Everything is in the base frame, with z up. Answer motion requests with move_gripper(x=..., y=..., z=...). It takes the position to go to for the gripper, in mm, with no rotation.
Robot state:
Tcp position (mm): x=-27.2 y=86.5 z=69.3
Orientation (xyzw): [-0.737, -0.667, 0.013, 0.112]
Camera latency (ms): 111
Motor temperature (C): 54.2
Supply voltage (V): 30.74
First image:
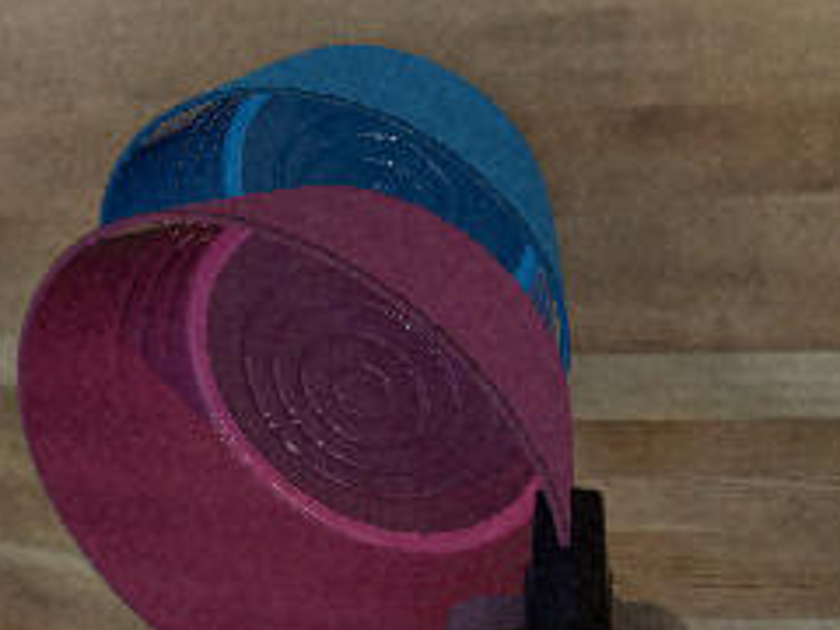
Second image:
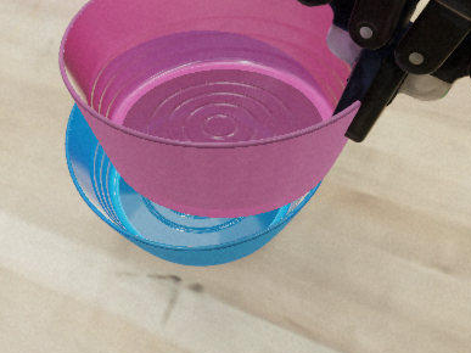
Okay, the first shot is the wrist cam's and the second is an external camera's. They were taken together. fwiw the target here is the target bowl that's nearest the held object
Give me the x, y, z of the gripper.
x=-27.2 y=86.5 z=69.3

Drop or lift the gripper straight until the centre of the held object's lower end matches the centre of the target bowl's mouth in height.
move_gripper(x=-27.2, y=86.5, z=55.4)

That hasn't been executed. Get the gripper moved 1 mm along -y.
move_gripper(x=-27.2, y=85.5, z=69.3)
